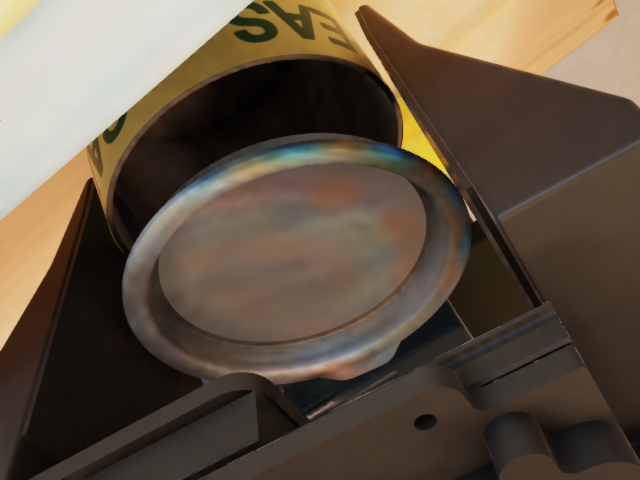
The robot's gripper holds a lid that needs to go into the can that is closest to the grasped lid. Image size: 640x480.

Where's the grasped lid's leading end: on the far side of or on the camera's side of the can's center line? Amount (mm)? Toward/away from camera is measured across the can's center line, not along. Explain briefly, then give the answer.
Leading end at (294, 251), can at (263, 183)
Gap along the axis ≈ 17.5 mm
Pushed straight in, it lands at (263, 188)
Its miss has a component of 4.9 px away from the camera
Scale that way ≈ 3.02 px/mm
Offset = 4.9 / 3.02 = 1.6 mm
So: far side, 1.6 mm
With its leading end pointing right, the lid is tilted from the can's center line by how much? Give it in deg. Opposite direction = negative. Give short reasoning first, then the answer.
Leading end at (294, 251)
10 mm back along its center line: (306, 288)
If it were straight, that would be at (314, 290)
The difference has a component of 6.6 px left
At about 5.28 px/mm, that's 6.6 / 5.28 = 1.2 mm
Its rear end leans asin(1.2 / 10) = 7° that way, so its leading end points right
So: 7
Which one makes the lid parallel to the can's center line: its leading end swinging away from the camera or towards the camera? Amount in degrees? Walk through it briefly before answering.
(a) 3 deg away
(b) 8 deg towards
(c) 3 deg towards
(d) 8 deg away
If it were straight, the lid would be seen about 56° from end-on
It's seen about 48° from end-on
Its rear end leans 56 - 48 = 8° towards the camera, so its leading end points away from the camera
So: b
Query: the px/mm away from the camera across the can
3.1
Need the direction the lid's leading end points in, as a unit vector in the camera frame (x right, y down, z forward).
[-0.24, -0.71, 0.67]
